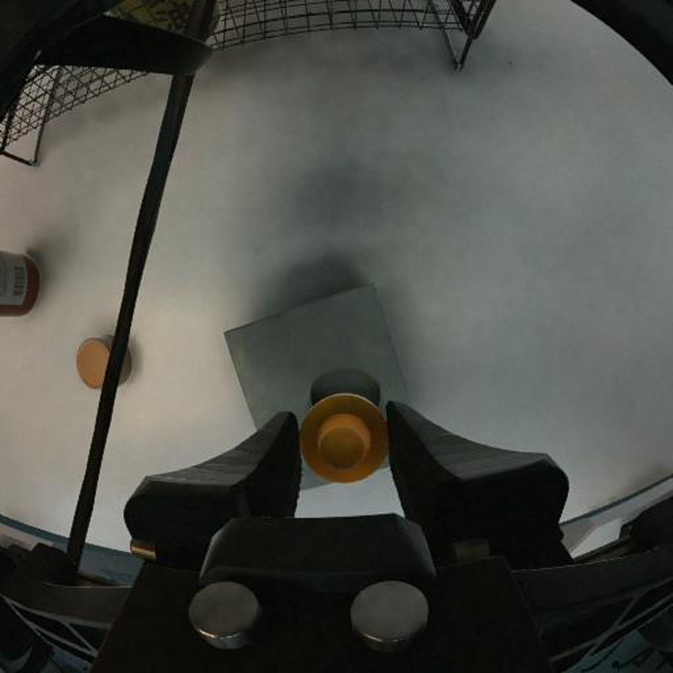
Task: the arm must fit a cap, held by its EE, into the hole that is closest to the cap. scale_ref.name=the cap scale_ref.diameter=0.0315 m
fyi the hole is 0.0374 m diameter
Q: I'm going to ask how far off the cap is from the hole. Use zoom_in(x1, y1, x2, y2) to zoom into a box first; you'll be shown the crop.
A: zoom_in(250, 350, 470, 570)
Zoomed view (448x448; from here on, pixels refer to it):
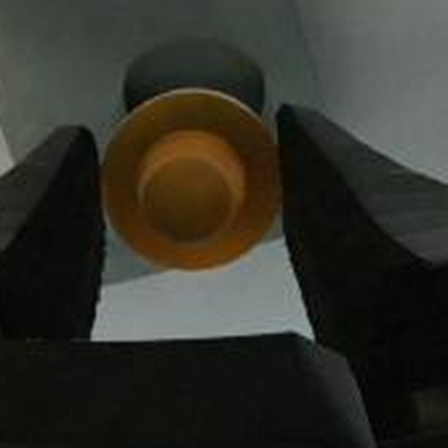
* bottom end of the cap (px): x=193, y=172
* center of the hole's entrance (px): x=193, y=118
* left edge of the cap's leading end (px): x=109, y=170
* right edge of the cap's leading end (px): x=277, y=171
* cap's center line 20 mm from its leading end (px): x=191, y=183
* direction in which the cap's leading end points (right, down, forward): [0.04, 0.19, 0.98]
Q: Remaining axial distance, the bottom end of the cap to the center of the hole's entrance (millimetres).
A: Unclear when looking along the axis: about 22 to 39 mm. A side view would help.
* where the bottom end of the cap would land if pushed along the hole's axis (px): x=194, y=133
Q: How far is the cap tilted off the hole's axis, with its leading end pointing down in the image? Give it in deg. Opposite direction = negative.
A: +13
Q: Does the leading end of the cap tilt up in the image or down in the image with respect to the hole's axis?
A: down
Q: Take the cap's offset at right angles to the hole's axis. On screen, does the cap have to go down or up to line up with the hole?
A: Up
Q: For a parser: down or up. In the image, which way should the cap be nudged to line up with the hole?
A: up
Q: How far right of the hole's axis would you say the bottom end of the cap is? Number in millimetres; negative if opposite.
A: 0
